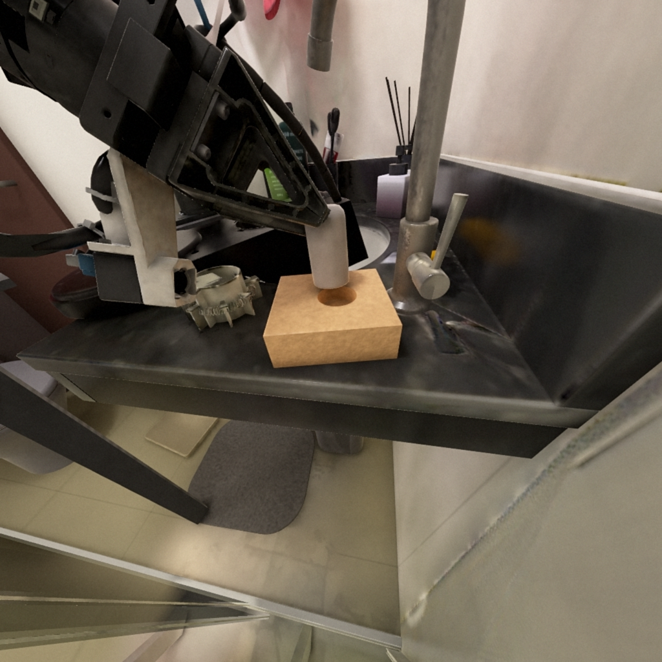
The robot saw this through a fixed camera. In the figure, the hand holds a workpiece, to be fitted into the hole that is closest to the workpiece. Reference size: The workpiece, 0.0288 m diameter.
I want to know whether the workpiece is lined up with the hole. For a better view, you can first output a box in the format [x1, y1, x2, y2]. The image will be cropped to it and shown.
[260, 180, 390, 310]
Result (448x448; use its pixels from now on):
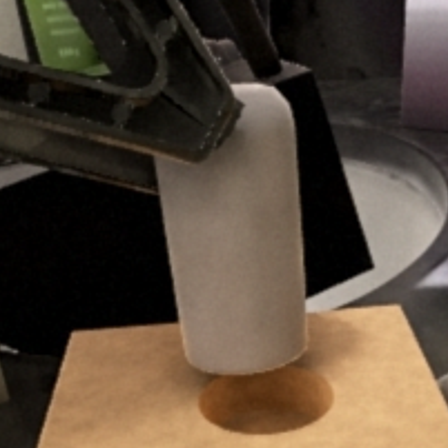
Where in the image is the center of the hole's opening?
(265, 397)
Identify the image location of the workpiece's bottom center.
(247, 352)
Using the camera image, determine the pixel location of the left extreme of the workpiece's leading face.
(186, 358)
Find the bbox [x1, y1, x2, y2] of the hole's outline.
[198, 364, 334, 434]
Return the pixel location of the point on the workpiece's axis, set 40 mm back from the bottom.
(226, 169)
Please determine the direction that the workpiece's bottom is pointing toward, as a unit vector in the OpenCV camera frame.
[0.11, 0.83, 0.55]
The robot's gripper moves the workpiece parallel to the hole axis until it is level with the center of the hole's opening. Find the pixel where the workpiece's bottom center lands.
(247, 362)
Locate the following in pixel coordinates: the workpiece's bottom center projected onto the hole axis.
(265, 386)
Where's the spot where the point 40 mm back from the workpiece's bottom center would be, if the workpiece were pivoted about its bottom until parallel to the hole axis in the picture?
(233, 173)
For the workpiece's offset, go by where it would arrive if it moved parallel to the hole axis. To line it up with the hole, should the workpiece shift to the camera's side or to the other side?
the camera's side
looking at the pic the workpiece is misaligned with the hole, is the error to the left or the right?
to the left
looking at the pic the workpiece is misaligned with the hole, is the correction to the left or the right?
to the right
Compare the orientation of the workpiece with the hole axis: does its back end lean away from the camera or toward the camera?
Away
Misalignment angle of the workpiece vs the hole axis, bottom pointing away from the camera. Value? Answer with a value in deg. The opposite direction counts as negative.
-6
